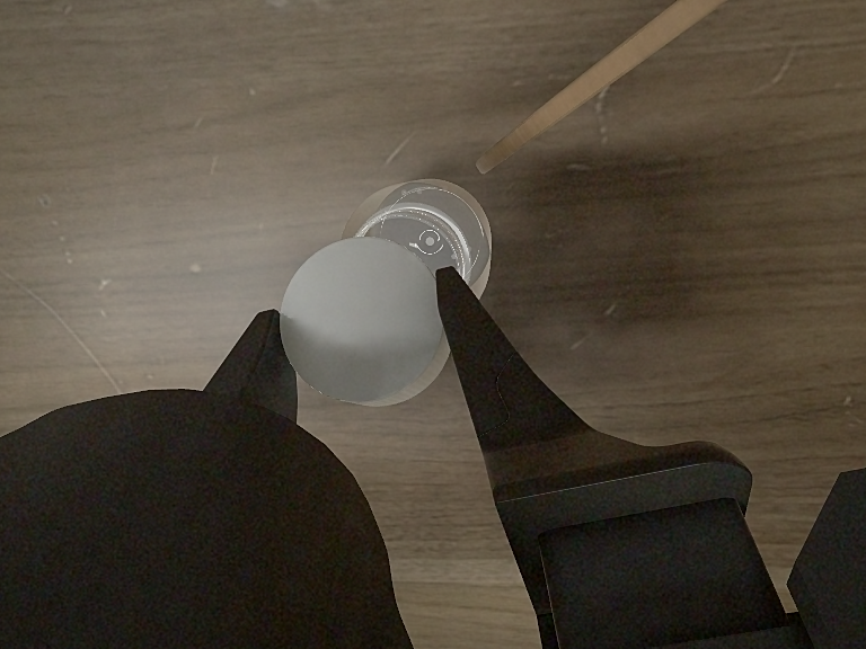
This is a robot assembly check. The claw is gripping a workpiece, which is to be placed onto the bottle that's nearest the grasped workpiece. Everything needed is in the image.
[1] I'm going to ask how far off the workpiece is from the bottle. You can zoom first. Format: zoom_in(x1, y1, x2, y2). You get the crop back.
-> zoom_in(200, 90, 570, 460)
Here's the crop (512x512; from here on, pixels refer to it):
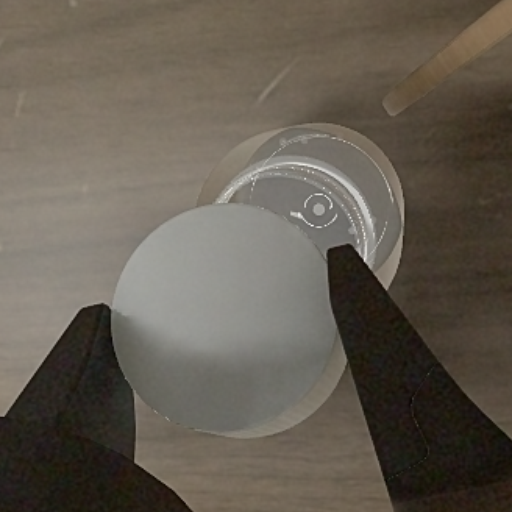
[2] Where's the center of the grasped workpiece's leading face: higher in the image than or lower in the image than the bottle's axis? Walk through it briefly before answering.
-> Leading end at (247, 332), bottle at (280, 254)
Gap along the axis ≈ 13.3 mm
Pushed straight on, it lands at (259, 314)
Its miss has a component of 60.8 px down in the image
Scale that way ≈ 5.27 px/mm
Offset = 60.8 / 5.27 = 11.5 mm
Final answer: Lower
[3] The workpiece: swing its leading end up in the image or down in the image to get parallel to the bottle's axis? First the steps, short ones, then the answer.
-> Leading end at (247, 332)
10 mm back along its center line: (233, 322)
If it were straight, that would be at (236, 346)
The difference has a component of 22.8 px up in the image
At about 5.94 px/mm, that's 22.8 / 5.94 = 3.8 mm
Its tail end leans asin(3.8 / 10) = 22° that way, so its leading end points down in the image
Final answer: Up
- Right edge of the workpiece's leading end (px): (351, 333)
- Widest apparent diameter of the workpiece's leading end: 211 px
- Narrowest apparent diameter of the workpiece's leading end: 202 px
